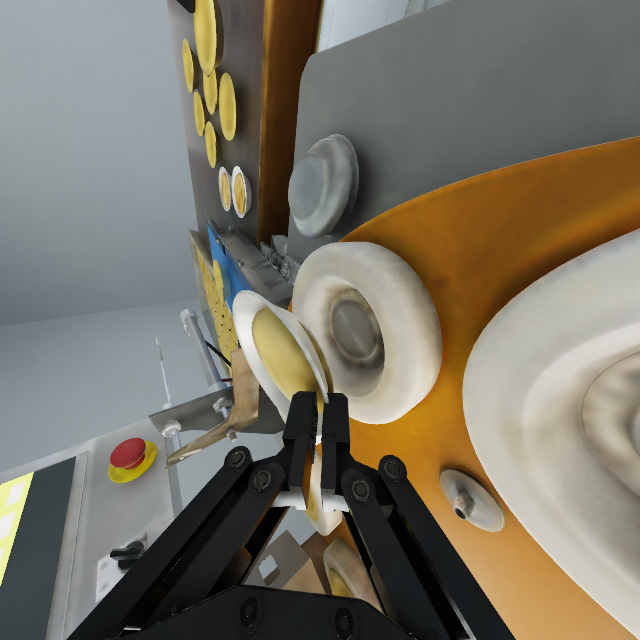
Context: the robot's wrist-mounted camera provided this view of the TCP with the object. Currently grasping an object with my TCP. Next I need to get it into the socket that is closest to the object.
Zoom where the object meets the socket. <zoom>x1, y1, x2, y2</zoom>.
<zoom>230, 250, 440, 460</zoom>
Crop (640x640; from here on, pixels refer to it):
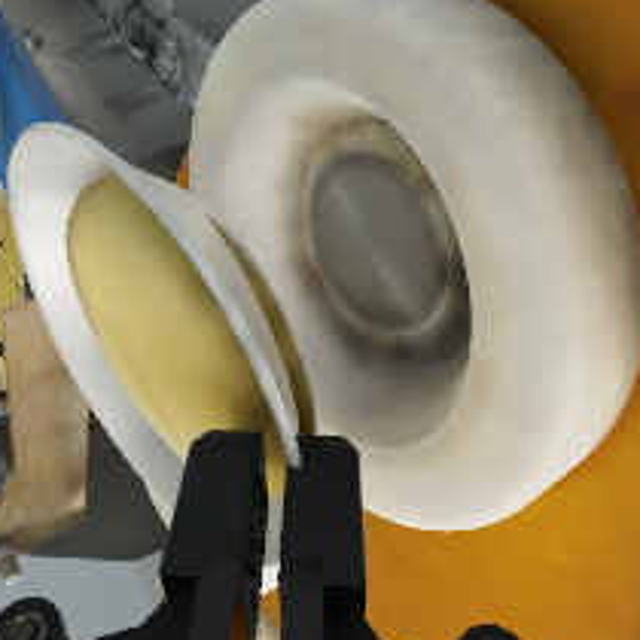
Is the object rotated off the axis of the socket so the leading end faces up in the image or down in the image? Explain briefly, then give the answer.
Leading end at (202, 309)
10 mm back along its center line: (154, 339)
If it were straight, that would be at (148, 328)
The difference has a component of 12.9 px down in the image
At about 6.28 px/mm, that's 12.9 / 6.28 = 2.1 mm
Its rear end leans asin(2.1 / 10) = 12° that way, so its leading end points up in the image
So: up
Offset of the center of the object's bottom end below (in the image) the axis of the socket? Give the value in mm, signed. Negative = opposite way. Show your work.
Leading end at (202, 309), socket at (321, 268)
Gap along the axis ≈ 26.5 mm
Pushed straight in, it lands at (324, 268)
Its miss has a component of 1.4 px down in the image
Scale that way ≈ 5.26 px/mm
Offset = 1.4 / 5.26 = 0.3 mm
So: 0.3
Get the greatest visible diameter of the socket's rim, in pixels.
377
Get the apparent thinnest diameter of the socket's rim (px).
222
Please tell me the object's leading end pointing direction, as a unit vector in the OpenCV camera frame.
[0.72, -0.40, 0.57]
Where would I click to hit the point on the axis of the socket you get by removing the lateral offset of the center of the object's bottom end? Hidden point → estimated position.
(200, 308)
